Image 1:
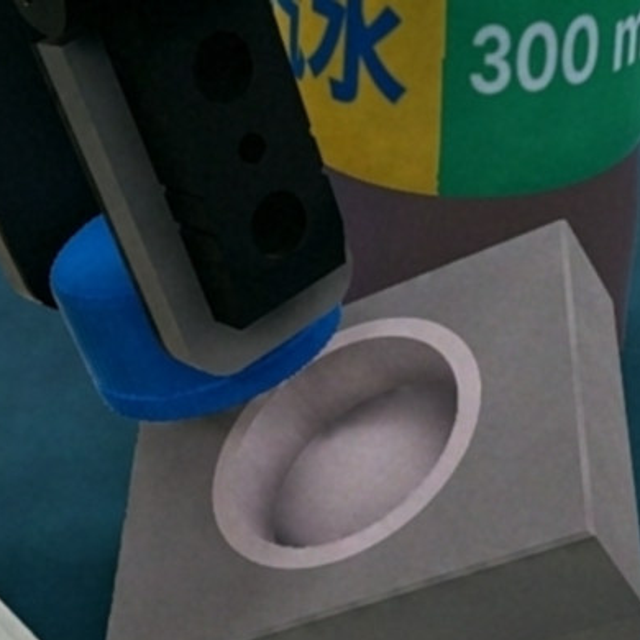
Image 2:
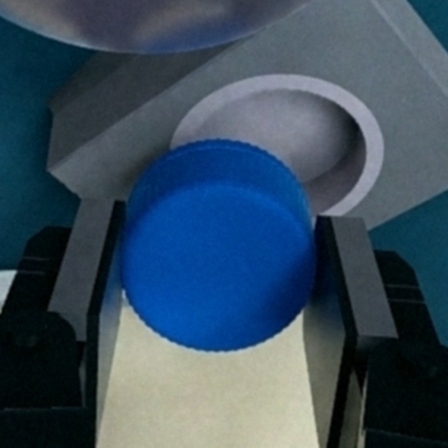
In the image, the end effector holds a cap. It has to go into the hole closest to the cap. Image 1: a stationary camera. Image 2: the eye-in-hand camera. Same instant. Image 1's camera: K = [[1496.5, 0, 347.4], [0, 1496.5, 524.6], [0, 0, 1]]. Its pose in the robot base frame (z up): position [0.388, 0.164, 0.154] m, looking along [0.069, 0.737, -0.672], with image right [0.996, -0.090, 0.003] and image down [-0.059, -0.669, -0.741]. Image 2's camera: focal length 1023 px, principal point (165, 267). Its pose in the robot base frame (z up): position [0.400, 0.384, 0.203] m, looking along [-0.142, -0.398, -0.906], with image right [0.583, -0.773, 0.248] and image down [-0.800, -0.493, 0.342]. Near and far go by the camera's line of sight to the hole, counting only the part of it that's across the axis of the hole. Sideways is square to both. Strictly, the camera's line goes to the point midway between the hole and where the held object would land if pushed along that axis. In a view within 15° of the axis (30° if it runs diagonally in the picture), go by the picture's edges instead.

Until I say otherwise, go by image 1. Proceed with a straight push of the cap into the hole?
Not yet. Swing the cap's rear end 16° left and 7° towards the camera, pivoting on its leading end. Shift the cap 3.9 mm right and 9.7 mm towards the camera. Then guide it straight in.
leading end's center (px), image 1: (220, 346)
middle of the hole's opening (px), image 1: (341, 437)
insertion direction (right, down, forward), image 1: [0.49, 0.55, 0.67]
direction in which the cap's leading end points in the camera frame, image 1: [0.31, 0.77, 0.56]
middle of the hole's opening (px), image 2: (275, 161)
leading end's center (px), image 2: (217, 224)
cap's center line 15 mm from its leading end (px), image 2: (217, 269)
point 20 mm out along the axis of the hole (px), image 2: (282, 243)
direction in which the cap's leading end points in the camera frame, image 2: [0.04, -0.50, 0.87]
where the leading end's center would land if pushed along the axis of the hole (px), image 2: (215, 163)
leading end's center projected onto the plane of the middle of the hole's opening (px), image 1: (285, 421)

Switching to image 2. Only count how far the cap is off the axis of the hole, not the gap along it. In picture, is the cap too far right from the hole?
No
